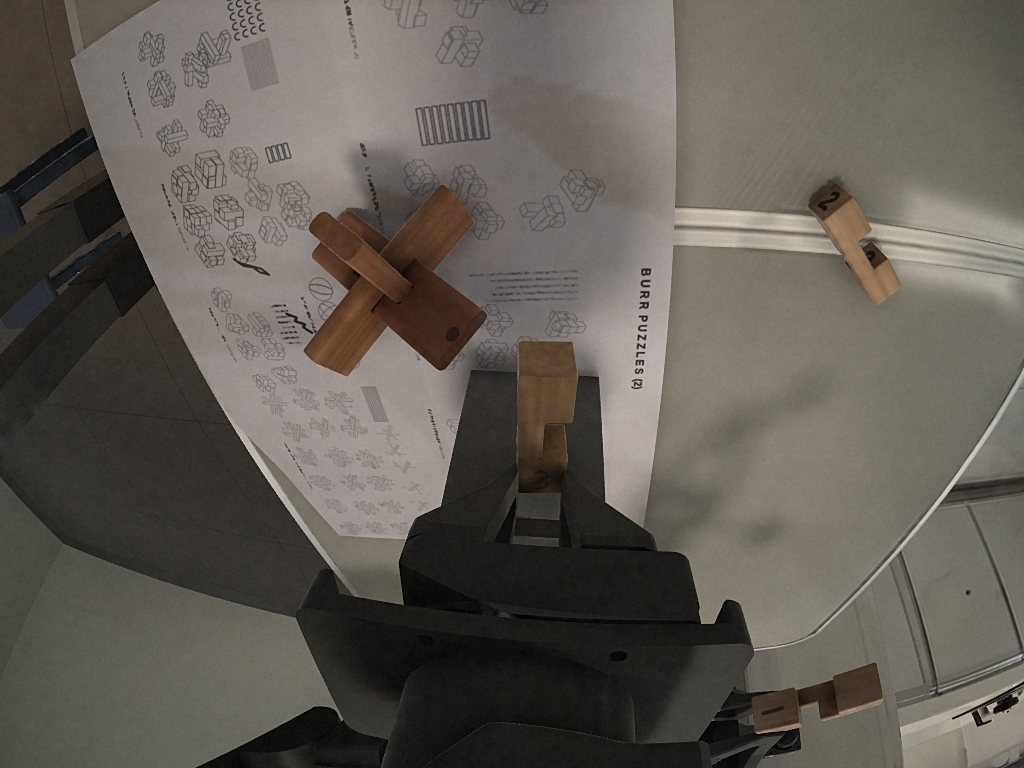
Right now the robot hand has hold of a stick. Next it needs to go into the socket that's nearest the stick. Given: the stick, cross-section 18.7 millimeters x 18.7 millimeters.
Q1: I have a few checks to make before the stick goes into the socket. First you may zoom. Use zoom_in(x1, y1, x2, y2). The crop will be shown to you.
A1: zoom_in(430, 350, 640, 560)
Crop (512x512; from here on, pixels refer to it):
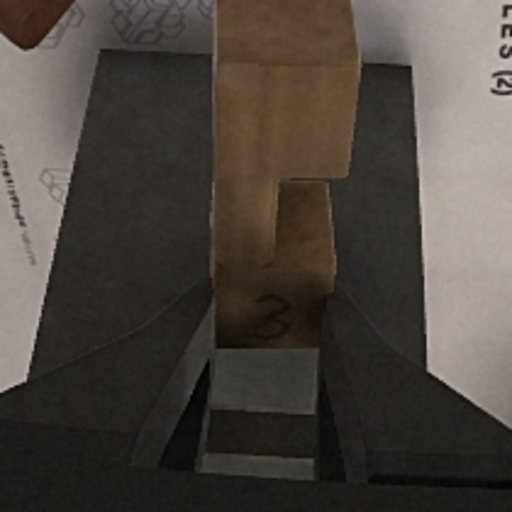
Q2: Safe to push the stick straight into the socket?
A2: Not yet. Roll the stick 5° clockwise, as seen from its back end. Then guide it straight in.
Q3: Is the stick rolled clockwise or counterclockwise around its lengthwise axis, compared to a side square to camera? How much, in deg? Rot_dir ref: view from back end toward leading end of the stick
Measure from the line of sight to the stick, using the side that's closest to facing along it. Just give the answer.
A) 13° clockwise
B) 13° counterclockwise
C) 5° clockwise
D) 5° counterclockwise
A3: D
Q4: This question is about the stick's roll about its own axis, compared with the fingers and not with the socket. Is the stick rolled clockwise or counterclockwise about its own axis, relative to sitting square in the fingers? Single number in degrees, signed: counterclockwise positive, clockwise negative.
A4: 6
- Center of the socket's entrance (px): (261, 355)
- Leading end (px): (266, 306)
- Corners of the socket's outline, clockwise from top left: (206, 304), (323, 311), (320, 409), (195, 402)
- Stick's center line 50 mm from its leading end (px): (281, 85)
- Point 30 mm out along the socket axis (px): (267, 247)
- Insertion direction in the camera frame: [0.01, 0.74, 0.67]
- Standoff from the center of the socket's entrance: 15 mm
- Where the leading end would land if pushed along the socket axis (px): (263, 357)
